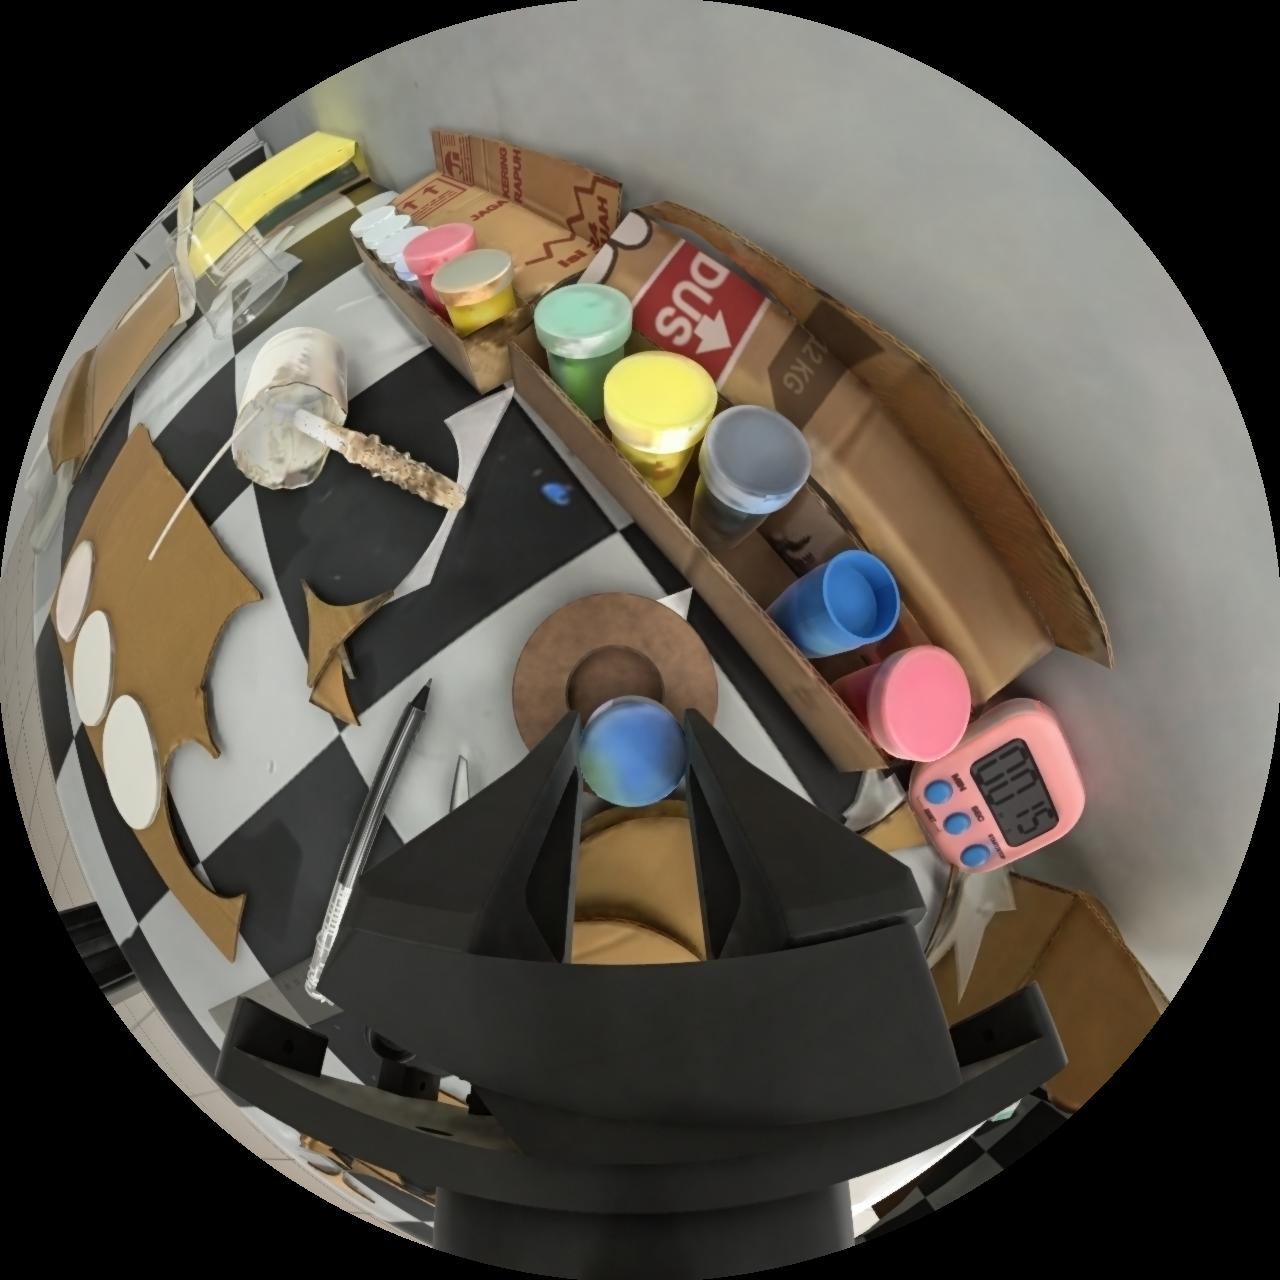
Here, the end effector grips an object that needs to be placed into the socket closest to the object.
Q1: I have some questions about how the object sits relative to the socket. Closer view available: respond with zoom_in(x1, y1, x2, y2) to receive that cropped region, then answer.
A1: zoom_in(490, 550, 810, 870)
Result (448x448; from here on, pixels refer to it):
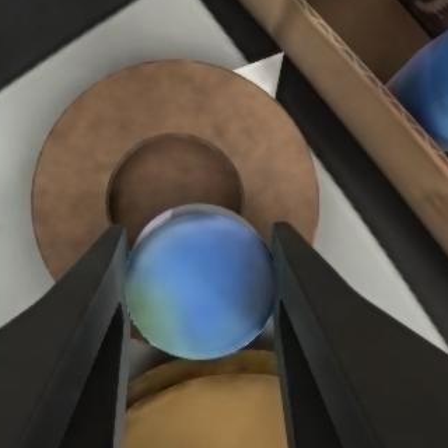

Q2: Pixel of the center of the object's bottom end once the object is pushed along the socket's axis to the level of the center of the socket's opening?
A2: (198, 271)

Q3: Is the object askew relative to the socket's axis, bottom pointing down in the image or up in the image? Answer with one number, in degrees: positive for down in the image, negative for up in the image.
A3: -9

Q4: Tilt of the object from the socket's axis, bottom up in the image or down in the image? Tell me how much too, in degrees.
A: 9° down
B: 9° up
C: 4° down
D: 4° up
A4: B

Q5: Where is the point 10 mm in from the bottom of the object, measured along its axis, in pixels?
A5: (200, 286)

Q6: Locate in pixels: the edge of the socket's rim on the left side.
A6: (105, 201)

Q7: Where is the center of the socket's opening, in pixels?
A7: (175, 202)

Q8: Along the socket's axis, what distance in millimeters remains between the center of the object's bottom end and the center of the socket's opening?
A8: Unclear when looking along the axis: about 3 to 17 mm. A side view would settle it.

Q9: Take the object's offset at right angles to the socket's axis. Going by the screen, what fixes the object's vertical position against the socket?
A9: Bring it higher

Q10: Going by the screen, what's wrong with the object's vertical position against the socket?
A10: It's low
